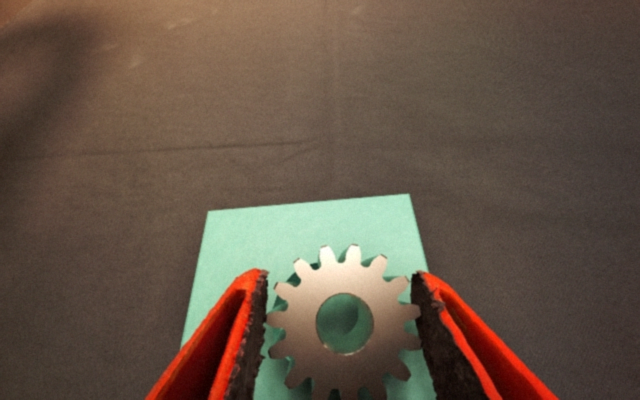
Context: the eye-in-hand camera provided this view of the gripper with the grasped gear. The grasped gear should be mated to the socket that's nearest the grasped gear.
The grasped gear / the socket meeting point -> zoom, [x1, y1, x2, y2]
[200, 140, 460, 400]
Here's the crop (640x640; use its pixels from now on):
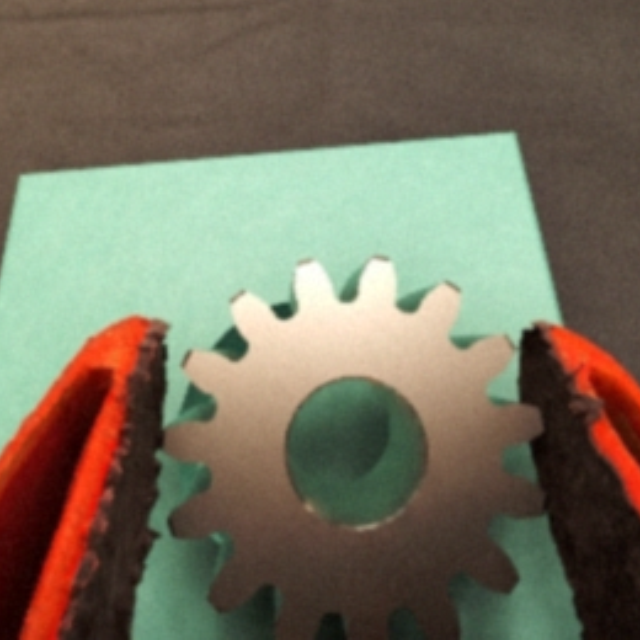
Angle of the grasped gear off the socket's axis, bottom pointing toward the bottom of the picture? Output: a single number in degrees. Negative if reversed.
-20
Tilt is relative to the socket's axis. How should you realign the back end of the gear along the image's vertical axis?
Tilt it up
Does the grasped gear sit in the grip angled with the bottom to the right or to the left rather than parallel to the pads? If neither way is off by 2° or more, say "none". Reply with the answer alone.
none
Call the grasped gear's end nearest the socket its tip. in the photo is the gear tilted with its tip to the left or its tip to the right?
left
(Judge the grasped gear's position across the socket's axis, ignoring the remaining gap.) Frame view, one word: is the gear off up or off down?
down
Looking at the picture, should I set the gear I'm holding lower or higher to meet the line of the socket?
higher
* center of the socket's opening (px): (309, 425)
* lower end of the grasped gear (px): (336, 425)
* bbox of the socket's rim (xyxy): [177, 299, 445, 580]
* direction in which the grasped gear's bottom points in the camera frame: [-0.03, 0.25, 0.97]
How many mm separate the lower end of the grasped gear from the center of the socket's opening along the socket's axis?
Unclear from nearly end-on: about 4 to 18 mm. A side view would settle it.
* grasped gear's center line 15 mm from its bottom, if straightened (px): (330, 394)
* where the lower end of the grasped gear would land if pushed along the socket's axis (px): (341, 449)
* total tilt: 21°
